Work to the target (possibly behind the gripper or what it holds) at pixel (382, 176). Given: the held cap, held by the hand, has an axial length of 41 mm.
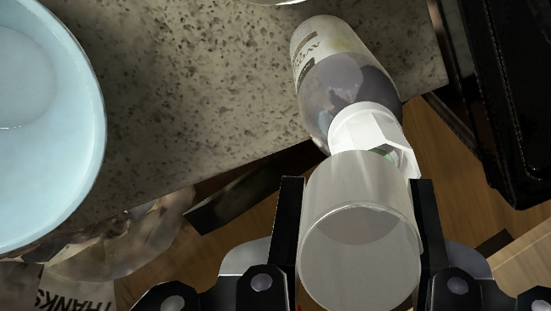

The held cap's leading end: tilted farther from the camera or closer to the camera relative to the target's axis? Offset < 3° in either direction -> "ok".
farther
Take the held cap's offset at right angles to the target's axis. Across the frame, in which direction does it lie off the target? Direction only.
left
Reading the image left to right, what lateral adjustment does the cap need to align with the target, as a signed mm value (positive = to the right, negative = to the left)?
+11.6 mm
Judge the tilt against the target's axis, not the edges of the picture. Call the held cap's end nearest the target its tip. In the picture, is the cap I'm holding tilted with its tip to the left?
No
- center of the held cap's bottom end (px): (356, 199)
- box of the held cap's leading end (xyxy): [304, 149, 408, 247]
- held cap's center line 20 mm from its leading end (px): (358, 226)
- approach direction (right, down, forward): [-0.18, -0.31, 0.93]
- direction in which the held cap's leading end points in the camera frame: [-0.04, -0.18, 0.98]
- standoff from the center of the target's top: 13.7 mm
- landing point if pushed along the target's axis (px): (350, 180)
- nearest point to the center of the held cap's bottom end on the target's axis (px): (391, 195)
